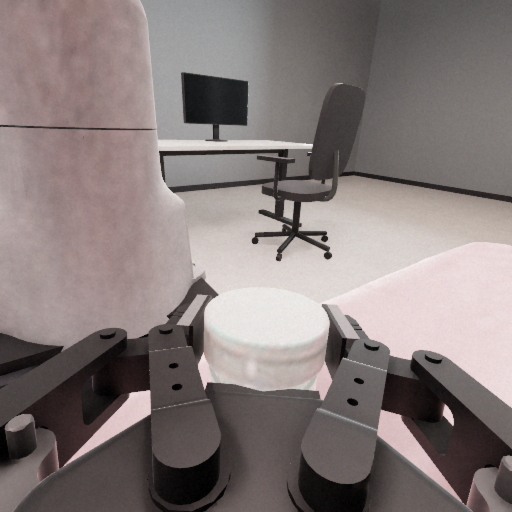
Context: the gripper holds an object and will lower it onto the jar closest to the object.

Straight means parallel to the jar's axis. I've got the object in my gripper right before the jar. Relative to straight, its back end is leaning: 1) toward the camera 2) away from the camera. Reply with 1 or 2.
2
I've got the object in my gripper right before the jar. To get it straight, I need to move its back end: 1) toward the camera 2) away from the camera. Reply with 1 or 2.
1
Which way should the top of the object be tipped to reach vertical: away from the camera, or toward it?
toward
